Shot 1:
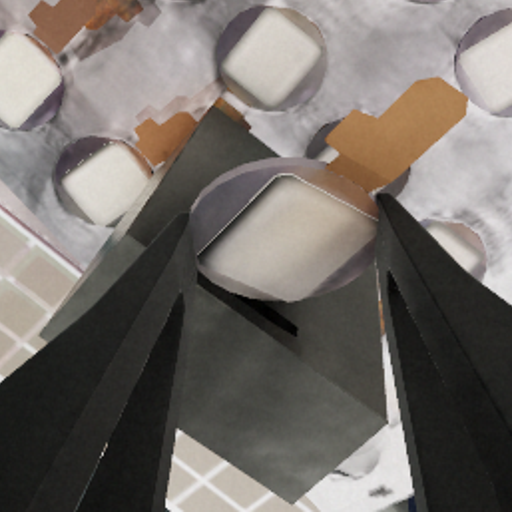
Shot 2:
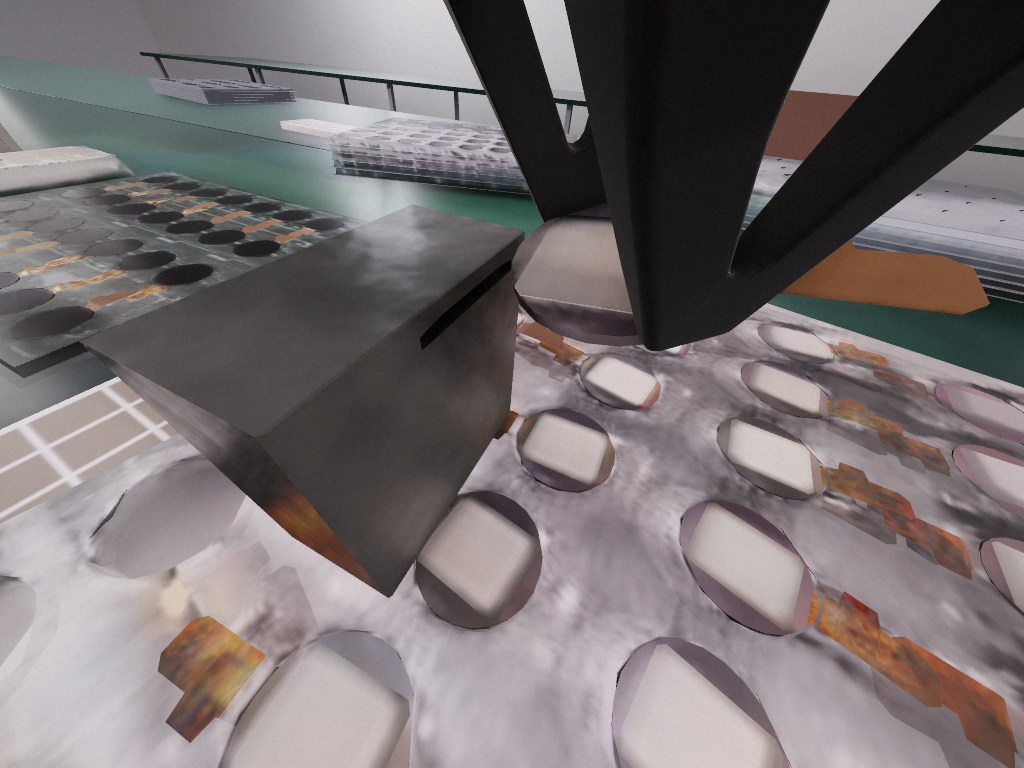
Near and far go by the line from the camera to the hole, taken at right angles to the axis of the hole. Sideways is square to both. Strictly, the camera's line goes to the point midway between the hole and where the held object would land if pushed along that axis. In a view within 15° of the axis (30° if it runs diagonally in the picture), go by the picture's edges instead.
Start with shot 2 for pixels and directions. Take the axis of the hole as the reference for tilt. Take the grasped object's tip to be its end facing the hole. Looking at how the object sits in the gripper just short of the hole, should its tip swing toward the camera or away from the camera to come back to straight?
Its tip should swing 3.0° toward the camera.
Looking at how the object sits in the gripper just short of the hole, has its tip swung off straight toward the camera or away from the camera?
Its tip has swung 3.0° away from the camera.
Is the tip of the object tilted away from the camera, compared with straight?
Yes
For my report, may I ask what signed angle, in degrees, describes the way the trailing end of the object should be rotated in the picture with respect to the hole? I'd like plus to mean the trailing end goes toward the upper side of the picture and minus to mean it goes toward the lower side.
-9.1°
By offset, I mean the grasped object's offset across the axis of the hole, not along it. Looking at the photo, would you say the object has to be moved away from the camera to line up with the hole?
Yes
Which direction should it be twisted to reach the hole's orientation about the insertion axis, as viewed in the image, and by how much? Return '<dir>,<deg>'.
clockwise,14.4
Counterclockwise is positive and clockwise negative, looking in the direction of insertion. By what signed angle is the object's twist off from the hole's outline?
+14.4°
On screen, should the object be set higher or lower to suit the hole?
lower
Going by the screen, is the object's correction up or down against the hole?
The correction is down on the screen.
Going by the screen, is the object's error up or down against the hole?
The error is up on the screen.
